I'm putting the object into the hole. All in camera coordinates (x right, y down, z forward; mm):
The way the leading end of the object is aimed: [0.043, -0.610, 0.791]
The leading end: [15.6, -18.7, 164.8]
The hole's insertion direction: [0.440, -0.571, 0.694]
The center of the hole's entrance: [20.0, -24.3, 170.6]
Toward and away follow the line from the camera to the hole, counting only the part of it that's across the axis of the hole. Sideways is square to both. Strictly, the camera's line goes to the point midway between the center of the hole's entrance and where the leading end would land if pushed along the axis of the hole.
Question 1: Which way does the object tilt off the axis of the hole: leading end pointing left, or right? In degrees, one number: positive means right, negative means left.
-20

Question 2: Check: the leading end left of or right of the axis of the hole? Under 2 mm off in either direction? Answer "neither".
neither

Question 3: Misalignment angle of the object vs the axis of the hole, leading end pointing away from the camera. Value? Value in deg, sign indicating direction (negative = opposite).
+13

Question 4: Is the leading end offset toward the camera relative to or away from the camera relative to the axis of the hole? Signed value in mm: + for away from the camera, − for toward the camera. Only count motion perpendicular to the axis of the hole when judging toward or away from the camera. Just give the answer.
+0.7
